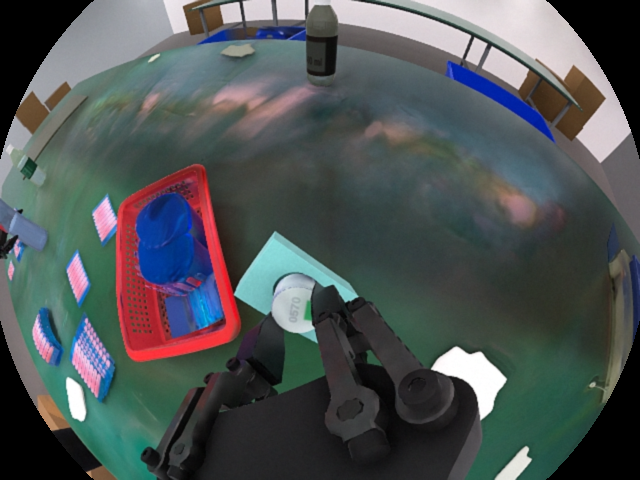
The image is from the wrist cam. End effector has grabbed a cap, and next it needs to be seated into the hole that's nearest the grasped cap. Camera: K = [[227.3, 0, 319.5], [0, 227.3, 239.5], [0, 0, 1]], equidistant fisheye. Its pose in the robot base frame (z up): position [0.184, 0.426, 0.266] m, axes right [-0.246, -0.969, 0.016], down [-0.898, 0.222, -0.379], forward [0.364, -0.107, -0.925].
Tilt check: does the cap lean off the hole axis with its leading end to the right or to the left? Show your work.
Leading end at [298, 296]
20 mm back along its center line: [297, 310]
If it were straight, that would be at [301, 311]
The difference has a component of 3.6 px to the left
At about 1.7 px/mm, that's 3.6 / 1.7 = 2.1 mm
Its back end leans asin(2.1 / 20) = 6° that way, so its leading end points to the right
Final answer: right

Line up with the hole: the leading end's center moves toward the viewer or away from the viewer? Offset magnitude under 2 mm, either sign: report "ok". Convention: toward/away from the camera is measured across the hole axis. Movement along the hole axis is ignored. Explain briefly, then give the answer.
Leading end at [298, 296], hole at [294, 292]
Gap along the axis ≈ 24.3 mm
Pushed straight in, it lands at [296, 281]
Its miss has a component of 10.6 px toward the viewer
Scale that way ≈ 1.17 px/mm
Offset = 10.6 / 1.17 = 9.1 mm
Final answer: away

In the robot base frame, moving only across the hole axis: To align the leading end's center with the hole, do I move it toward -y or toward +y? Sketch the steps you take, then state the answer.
Move to the right ≈ -2.7 mm, along [-0.09, -0.99, -0.06]
Move away from the viewer ≈ 9.0 mm, along [-0.81, 0.11, -0.58]
y: -2.7 × -0.99 + 9.0 × 0.11 = 3.7 mm
Final answer: +y

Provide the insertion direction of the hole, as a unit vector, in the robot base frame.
[0.58, 0.00, -0.81]

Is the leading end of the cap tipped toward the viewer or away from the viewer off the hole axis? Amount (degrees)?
away, 3 degrees

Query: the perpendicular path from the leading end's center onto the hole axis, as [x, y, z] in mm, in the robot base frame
[-7.1, 3.6, -5.1]

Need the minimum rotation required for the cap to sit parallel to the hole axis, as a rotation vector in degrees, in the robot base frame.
[5, -4, 3]

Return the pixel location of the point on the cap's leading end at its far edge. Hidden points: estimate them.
[301, 316]

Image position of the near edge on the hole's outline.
[291, 272]

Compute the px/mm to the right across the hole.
1.3

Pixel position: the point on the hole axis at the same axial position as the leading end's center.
[296, 308]
